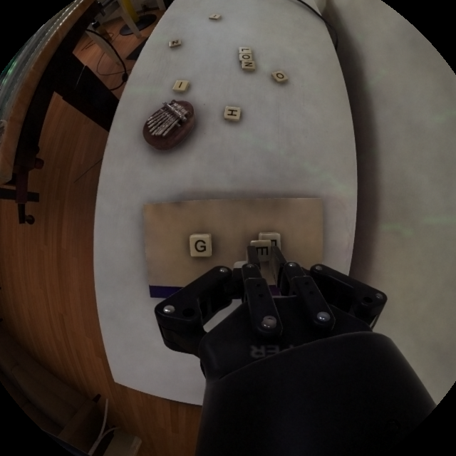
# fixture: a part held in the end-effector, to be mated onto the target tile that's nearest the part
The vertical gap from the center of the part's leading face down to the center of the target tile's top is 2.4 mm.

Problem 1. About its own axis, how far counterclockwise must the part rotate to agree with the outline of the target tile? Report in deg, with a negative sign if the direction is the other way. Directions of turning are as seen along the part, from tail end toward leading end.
-1

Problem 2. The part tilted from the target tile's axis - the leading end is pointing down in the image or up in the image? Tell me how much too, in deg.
Unclear from this view: somewhere between 28 deg up and 16 deg down. A closer look or another angle would help.

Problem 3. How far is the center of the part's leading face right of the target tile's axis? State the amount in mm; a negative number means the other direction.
-10

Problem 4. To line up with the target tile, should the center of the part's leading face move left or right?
right

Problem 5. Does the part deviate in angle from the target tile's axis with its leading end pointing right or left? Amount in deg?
Can't tell exactly from this view: somewhere between 25 deg left and 20 deg right. I'd look again from closer, or from another side.

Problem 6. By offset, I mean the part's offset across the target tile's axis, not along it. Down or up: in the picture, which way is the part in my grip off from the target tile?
down

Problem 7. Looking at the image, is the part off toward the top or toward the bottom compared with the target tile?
It's off toward the bottom of the image.
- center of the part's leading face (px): (260, 250)
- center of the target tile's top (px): (270, 244)
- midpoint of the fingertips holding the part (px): (261, 256)
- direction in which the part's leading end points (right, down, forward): [0.03, -0.04, 1.00]
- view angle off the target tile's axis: 13 deg
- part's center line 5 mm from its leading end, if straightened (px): (261, 251)
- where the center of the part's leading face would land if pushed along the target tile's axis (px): (260, 250)
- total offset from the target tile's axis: 12 mm
